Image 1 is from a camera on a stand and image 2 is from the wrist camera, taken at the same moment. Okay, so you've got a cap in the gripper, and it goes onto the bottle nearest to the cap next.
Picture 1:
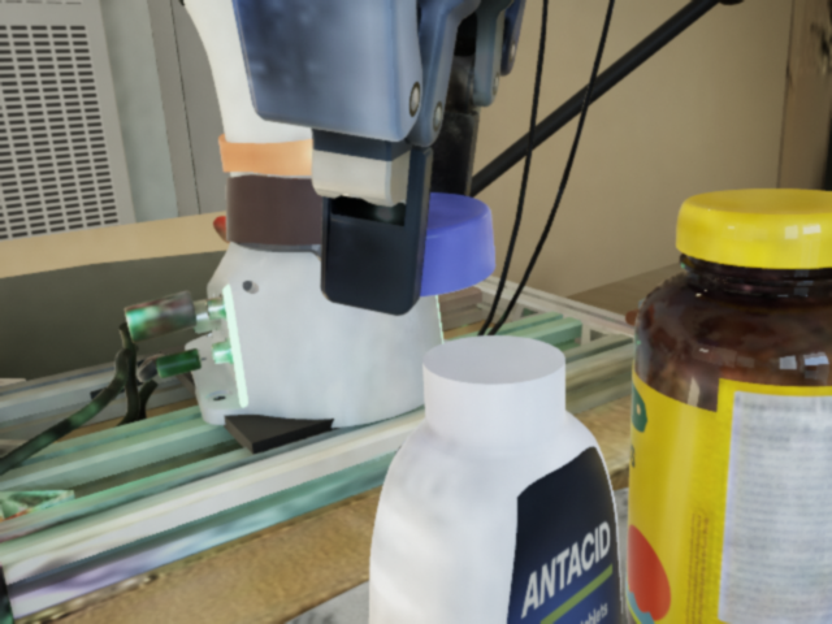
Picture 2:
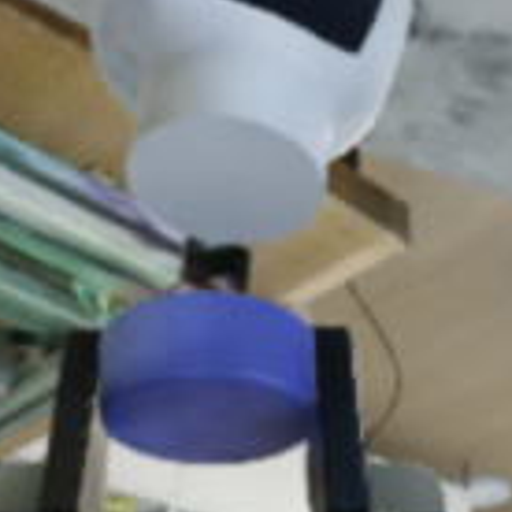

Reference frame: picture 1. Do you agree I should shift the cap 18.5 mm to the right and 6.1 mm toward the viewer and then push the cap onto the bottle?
Not yet. Tilt the cap's tail end 6 degrees away from the viewer, pivoting on its leading end. Then make that move, and push it straight on.
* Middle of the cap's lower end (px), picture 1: (415, 269)
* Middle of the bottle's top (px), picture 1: (493, 357)
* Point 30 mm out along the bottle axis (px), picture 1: (490, 238)
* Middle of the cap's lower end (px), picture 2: (208, 349)
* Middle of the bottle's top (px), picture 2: (224, 186)
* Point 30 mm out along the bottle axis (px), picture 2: (203, 338)
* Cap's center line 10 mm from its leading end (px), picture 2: (208, 399)
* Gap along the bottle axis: 21.9 mm
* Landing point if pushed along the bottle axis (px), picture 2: (222, 249)
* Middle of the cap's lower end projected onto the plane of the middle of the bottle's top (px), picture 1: (420, 351)
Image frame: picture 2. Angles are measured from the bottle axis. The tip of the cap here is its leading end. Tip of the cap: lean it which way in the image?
Right
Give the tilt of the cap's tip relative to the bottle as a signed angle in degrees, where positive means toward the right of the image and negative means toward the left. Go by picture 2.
-6°
